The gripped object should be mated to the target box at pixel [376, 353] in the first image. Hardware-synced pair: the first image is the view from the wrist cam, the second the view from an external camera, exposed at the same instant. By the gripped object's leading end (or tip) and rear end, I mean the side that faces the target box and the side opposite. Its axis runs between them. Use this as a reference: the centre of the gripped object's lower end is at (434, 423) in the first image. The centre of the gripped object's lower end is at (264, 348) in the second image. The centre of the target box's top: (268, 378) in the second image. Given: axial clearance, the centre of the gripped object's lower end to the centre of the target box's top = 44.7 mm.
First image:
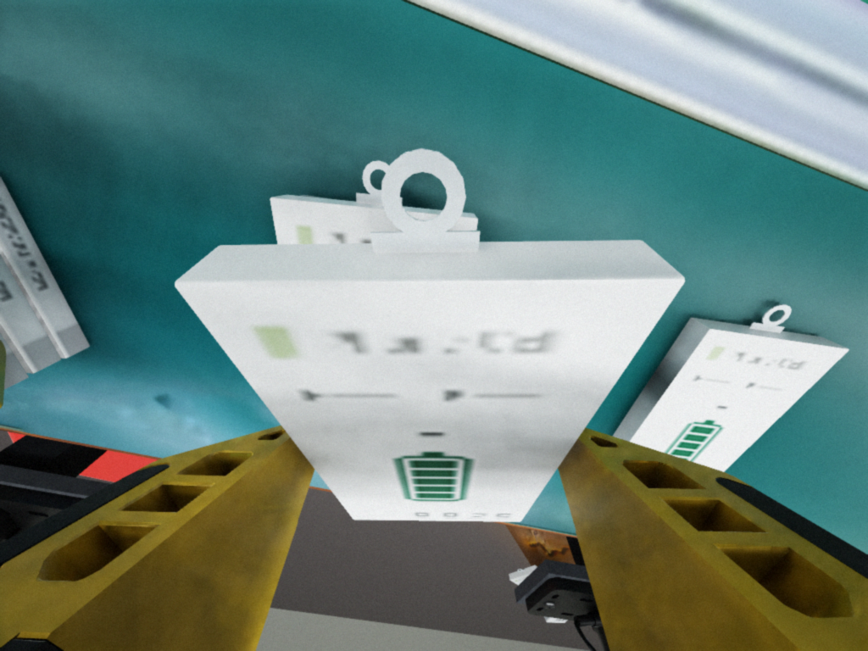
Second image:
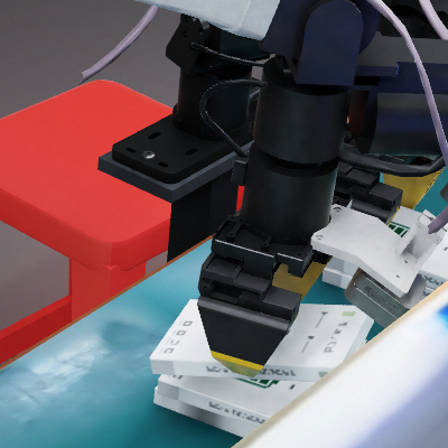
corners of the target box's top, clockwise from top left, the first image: (267, 195), (479, 217), (442, 450), (310, 440)
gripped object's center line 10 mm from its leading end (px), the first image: (433, 452)
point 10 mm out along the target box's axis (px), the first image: (371, 366)
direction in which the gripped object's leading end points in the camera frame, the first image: [0.02, -0.68, 0.74]
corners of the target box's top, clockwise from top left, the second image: (207, 323), (377, 379), (334, 438), (157, 378)
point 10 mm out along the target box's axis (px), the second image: (269, 367)
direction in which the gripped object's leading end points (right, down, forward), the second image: [0.11, 0.90, 0.43]
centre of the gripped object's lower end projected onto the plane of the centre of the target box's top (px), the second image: (258, 402)
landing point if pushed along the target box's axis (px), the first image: (435, 349)
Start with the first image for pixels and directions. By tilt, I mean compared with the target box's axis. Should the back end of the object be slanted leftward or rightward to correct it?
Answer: It should be slanted leftward.
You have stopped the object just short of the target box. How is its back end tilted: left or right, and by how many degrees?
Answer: Right, 2.8°
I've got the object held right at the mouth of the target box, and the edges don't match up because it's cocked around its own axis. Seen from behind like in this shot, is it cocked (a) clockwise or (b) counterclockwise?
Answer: b
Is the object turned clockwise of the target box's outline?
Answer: No.
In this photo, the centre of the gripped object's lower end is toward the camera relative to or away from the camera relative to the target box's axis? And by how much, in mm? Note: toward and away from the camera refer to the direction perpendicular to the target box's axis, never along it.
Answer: toward, 8.4 mm
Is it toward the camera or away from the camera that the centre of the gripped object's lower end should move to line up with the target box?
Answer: away
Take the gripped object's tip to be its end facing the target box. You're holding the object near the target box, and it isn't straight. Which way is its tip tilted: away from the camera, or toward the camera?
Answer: toward
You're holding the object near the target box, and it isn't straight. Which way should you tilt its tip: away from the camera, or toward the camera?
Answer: away
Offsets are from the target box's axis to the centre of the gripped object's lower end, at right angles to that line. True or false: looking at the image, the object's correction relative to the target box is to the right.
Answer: False
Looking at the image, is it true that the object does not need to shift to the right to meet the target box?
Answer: Yes
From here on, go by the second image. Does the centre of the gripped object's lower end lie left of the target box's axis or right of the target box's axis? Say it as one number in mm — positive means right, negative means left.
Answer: -5.1
